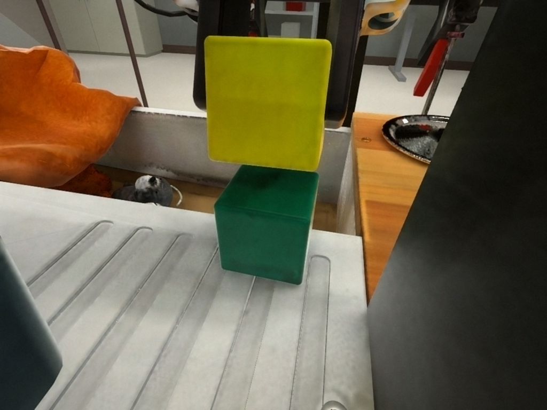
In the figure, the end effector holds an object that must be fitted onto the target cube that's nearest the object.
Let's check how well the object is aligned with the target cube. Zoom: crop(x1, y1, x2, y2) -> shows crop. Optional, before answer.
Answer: crop(130, 10, 420, 300)
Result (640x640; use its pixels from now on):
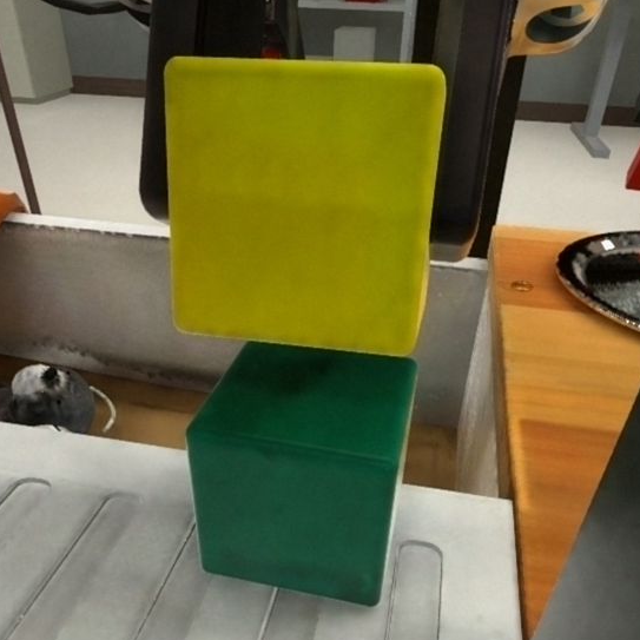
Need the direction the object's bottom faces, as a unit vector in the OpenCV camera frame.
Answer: [-0.06, 0.93, 0.37]
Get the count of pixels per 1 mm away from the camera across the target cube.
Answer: 3.7
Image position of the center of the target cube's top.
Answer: (312, 388)
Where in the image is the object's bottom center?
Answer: (313, 322)
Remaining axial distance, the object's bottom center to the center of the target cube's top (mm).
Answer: 10.8 mm
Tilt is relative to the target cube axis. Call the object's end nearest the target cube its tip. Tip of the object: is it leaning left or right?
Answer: Left.
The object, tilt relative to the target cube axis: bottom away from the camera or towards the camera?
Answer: Towards
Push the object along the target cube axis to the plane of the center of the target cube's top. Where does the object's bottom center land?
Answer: (311, 388)
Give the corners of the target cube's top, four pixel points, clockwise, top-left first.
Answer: (249, 330), (421, 354), (398, 466), (179, 429)
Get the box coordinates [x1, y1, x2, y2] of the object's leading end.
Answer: [168, 295, 424, 361]
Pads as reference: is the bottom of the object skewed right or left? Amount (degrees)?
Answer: 0°
